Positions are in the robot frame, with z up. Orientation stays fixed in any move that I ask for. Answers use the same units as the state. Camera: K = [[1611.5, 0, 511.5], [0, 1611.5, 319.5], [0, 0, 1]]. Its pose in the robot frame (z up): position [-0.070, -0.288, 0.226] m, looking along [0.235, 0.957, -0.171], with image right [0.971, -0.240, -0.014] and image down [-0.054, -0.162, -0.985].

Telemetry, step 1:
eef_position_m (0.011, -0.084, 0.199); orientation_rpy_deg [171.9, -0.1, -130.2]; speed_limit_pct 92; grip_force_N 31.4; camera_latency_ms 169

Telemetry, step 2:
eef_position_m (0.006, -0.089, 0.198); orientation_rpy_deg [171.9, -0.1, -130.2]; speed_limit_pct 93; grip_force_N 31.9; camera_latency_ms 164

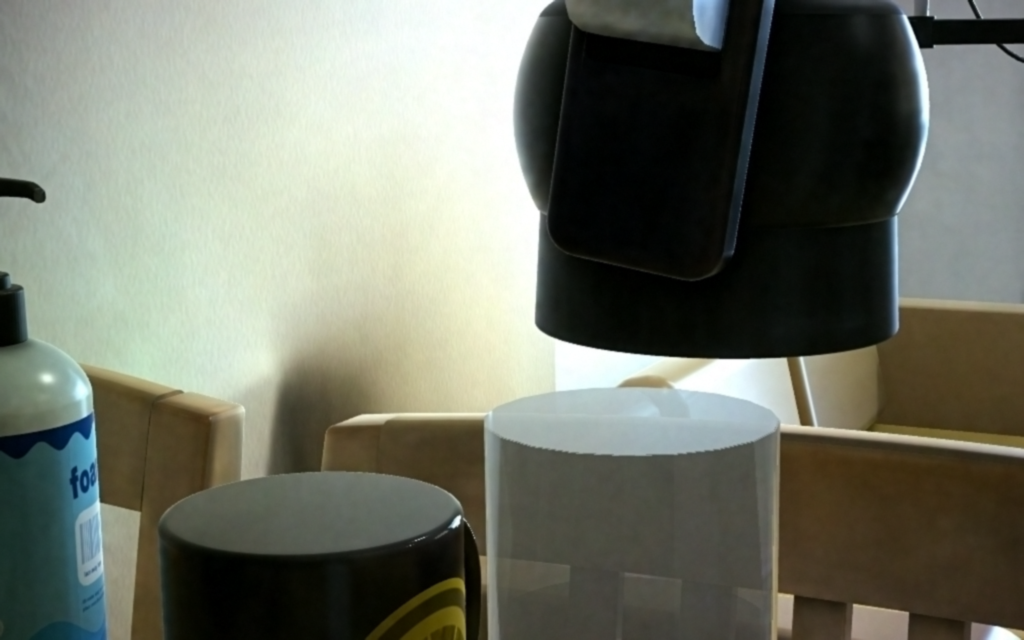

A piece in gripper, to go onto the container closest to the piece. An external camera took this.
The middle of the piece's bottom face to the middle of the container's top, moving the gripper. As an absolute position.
(-0.001, -0.074, 0.183)
